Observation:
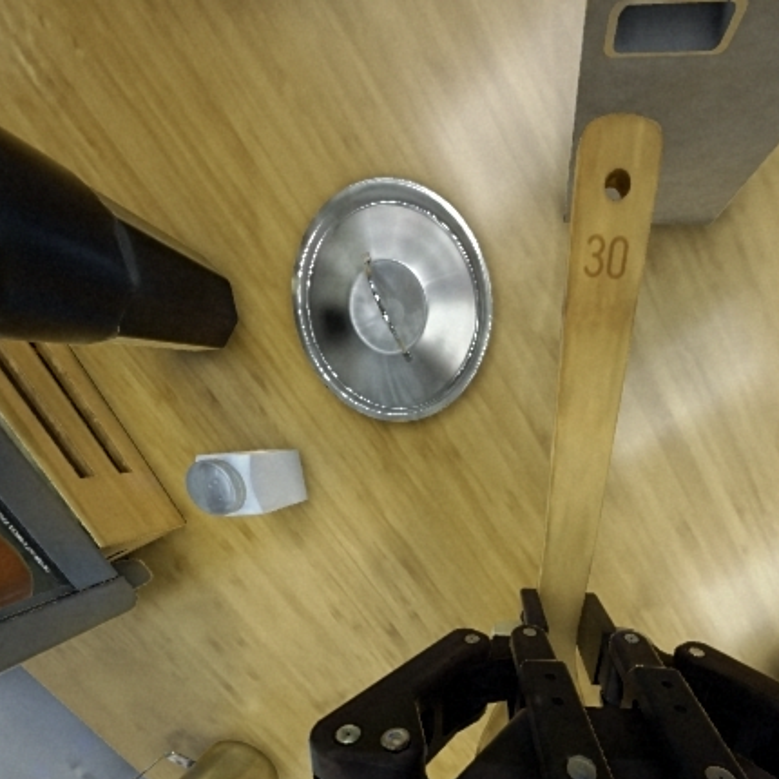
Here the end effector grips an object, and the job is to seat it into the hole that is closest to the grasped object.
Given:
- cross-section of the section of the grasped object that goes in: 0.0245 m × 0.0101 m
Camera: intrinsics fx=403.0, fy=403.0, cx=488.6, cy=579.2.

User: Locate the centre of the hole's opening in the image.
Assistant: (671, 29)
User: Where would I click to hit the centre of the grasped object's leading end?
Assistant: (622, 121)
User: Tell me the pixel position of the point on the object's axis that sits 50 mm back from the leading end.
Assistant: (596, 317)
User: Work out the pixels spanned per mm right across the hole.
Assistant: 4.0
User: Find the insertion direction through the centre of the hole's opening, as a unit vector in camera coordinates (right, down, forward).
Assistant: [0.05, -0.93, -0.37]
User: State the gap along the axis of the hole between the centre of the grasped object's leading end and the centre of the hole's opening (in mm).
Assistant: 16.2 mm
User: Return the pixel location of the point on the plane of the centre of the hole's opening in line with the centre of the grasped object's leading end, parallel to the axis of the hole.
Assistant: (632, 42)
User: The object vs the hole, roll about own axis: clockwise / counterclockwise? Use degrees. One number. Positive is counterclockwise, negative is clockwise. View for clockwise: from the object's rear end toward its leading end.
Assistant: -6.9
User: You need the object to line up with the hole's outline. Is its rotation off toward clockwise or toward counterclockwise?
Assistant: It's off toward clockwise.
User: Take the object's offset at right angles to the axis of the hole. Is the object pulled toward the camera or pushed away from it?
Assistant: pushed
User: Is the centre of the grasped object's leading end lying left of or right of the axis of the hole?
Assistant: Left
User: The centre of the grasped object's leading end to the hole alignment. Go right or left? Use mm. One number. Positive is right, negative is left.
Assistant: 9.7
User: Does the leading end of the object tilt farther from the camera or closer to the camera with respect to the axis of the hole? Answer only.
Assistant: Farther
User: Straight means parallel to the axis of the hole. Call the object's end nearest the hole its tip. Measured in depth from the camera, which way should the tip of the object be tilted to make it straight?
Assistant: Toward the camera
